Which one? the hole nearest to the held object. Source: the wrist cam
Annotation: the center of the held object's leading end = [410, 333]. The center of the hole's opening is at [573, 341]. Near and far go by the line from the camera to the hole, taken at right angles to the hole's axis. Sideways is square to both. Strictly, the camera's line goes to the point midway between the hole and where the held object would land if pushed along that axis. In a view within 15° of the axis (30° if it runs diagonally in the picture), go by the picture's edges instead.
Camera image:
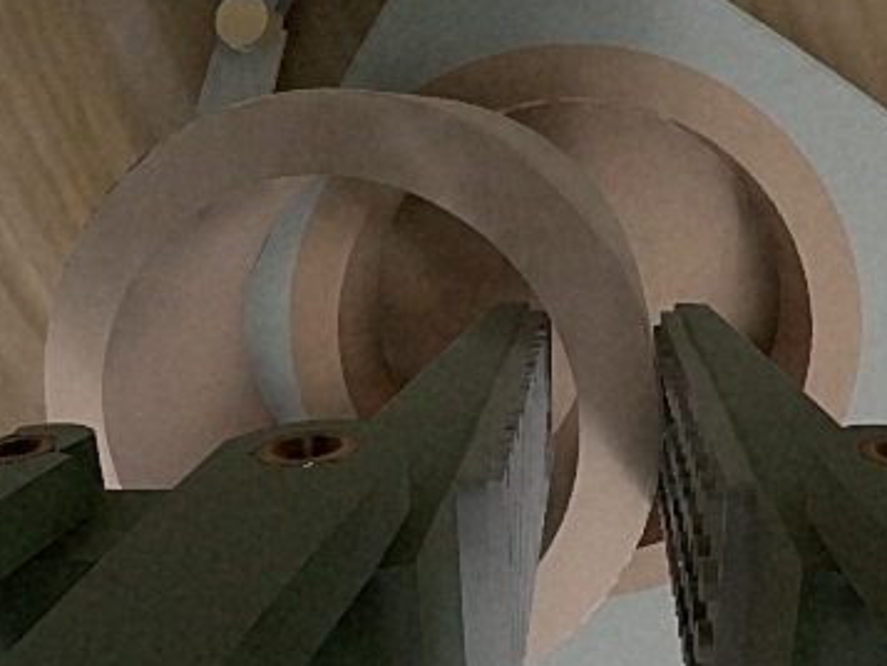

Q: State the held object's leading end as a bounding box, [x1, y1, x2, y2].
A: [196, 97, 645, 543]
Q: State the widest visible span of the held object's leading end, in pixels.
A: 456 px
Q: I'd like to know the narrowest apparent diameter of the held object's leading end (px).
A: 438 px
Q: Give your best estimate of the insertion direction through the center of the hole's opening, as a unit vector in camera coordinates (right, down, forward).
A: [0.02, -0.41, 0.91]
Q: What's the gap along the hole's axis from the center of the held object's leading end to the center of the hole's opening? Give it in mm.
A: Can't tell exactly from nearly end-on: about 0 to 14 mm. A look from the side would settle it.
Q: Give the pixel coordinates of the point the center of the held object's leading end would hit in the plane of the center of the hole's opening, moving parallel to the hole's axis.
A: [412, 330]
